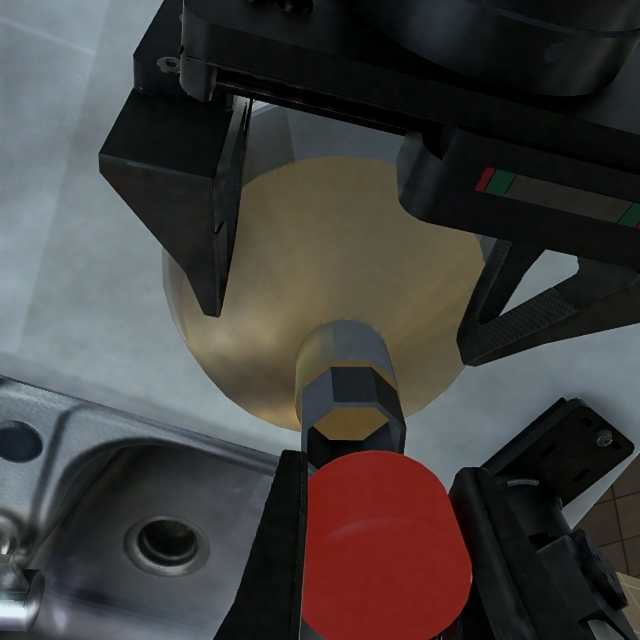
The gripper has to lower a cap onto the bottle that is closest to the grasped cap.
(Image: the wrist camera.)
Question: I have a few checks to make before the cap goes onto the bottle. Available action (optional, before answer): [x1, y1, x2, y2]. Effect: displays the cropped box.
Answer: [250, 330, 530, 610]
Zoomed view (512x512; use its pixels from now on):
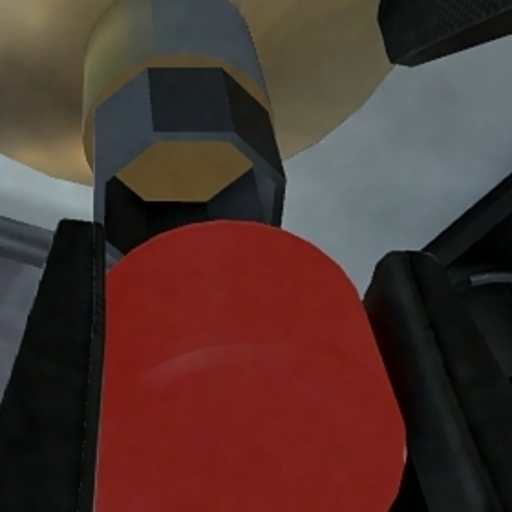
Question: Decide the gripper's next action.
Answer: Swing the cap's rear end 4 degrees to the far side, pivoting on its leading end. Move the cap 1.8 mm left. Then slide it straight on.
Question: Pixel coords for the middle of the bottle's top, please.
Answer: (189, 211)
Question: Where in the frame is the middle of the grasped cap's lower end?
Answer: (221, 332)
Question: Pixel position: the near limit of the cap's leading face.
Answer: (204, 214)
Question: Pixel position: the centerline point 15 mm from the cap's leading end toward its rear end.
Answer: (236, 436)
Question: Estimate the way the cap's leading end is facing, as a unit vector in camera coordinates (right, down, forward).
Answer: [-0.02, -0.37, 0.93]
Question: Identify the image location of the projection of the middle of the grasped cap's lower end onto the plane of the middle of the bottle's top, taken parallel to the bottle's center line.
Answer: (202, 210)
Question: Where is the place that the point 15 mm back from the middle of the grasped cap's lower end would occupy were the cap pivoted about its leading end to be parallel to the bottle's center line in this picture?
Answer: (237, 444)
